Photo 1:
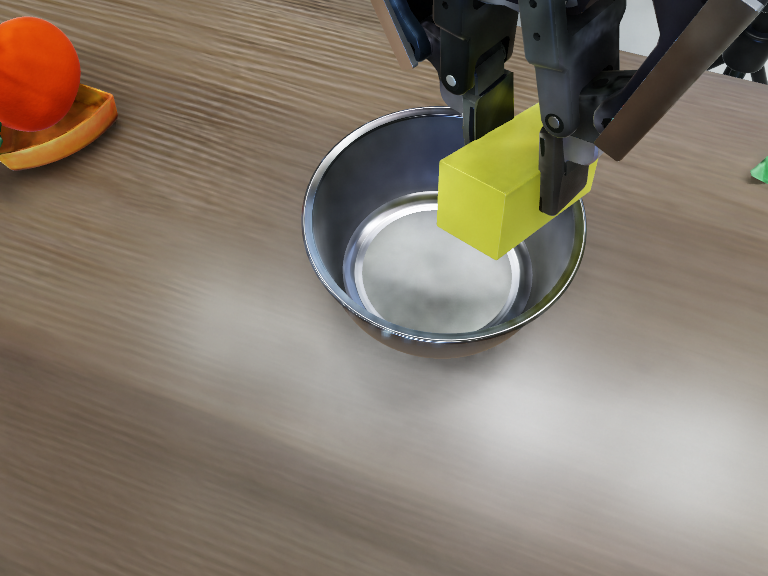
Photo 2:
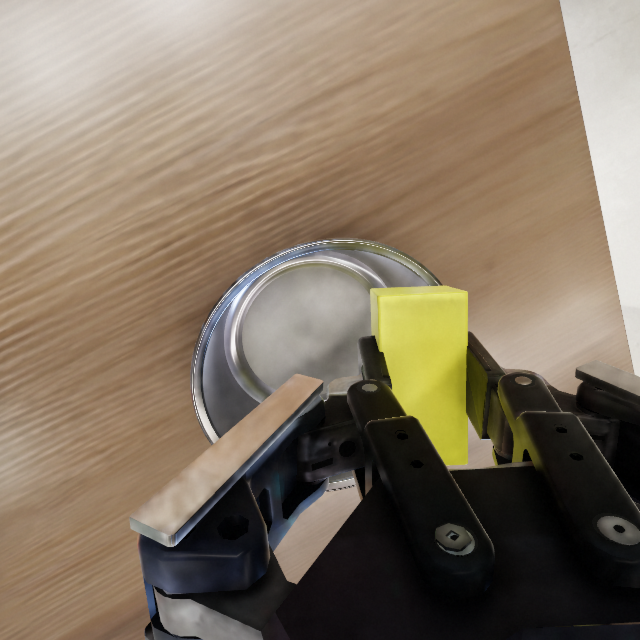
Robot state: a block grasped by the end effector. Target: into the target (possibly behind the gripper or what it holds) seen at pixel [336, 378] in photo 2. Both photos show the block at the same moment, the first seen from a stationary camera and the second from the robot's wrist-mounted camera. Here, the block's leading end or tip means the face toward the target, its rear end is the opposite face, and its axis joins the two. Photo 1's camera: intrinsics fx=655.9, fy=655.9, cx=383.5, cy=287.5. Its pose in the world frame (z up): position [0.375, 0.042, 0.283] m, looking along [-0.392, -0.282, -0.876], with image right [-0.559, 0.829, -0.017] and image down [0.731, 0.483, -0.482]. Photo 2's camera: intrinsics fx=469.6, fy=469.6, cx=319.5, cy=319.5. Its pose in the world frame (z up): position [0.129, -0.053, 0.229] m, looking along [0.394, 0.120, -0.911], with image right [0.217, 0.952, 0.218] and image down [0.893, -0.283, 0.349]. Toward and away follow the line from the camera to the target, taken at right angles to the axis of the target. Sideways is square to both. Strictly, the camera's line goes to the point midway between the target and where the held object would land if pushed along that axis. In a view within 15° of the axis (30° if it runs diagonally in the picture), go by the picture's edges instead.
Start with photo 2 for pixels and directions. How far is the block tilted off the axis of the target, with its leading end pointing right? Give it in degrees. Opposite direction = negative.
4
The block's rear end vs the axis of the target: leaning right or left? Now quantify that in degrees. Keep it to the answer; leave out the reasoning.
Left, 4 deg
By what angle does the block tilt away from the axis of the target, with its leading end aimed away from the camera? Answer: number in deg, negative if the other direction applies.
17
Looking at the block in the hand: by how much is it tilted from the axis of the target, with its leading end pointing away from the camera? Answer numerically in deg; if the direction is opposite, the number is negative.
17
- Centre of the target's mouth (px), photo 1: [443, 211]
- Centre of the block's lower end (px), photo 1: [515, 209]
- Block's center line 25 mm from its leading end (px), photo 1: [523, 153]
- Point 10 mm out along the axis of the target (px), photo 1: [445, 197]
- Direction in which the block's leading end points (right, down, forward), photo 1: [0.02, 0.72, 0.69]
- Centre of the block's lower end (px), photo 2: [409, 362]
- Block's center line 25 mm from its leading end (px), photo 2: [422, 380]
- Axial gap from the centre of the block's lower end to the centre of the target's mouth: 16 mm
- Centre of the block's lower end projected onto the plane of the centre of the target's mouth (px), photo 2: [394, 346]
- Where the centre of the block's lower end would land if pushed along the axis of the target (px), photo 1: [509, 231]
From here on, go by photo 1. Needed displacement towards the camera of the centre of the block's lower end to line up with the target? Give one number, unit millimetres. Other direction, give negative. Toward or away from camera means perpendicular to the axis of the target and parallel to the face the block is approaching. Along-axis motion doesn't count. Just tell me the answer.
-4
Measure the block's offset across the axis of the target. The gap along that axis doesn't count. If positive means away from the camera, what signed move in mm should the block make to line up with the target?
+4 mm
